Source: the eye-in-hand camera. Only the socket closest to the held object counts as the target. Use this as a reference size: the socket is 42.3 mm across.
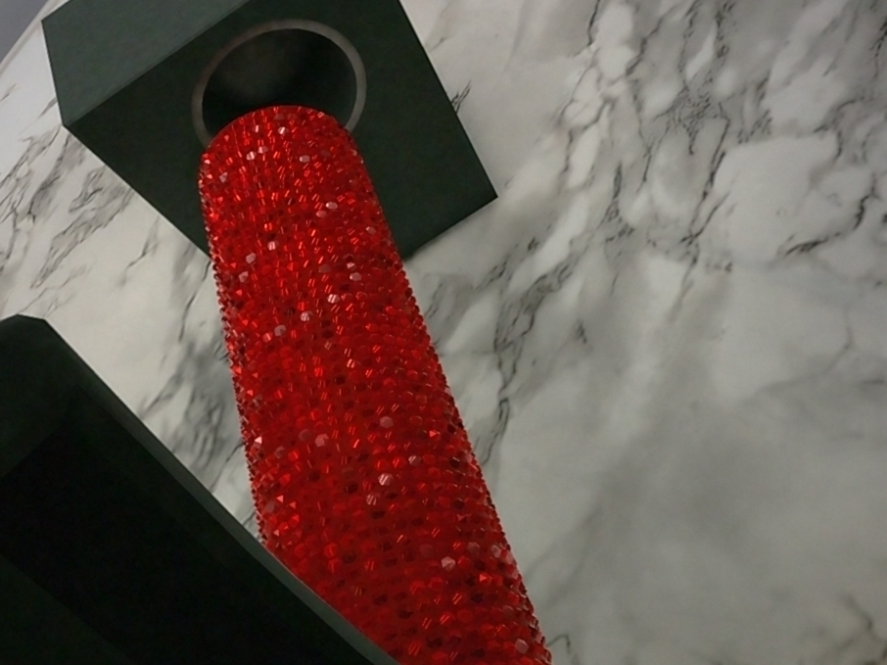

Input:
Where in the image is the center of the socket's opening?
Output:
(281, 103)
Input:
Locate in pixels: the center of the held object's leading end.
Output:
(278, 166)
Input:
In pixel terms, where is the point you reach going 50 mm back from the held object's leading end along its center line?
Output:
(321, 323)
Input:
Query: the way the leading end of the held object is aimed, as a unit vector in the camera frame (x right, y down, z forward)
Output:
[-0.26, -0.75, 0.61]
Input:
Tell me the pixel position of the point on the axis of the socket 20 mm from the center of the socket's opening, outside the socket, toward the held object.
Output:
(304, 147)
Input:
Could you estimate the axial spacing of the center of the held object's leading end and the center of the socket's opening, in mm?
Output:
23.6 mm
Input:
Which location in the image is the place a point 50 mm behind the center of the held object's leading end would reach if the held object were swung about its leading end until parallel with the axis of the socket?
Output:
(346, 312)
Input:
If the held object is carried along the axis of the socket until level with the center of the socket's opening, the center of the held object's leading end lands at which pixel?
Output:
(253, 112)
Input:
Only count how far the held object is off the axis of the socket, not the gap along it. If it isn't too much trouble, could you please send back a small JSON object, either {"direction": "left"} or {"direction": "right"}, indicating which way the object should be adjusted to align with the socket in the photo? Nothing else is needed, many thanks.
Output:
{"direction": "right"}
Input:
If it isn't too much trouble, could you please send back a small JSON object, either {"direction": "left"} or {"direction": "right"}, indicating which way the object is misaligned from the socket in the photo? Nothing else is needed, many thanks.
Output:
{"direction": "left"}
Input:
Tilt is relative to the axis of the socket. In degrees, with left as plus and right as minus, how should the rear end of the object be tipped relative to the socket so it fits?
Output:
-6°
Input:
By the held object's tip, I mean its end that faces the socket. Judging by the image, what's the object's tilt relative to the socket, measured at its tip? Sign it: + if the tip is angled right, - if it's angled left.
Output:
6°
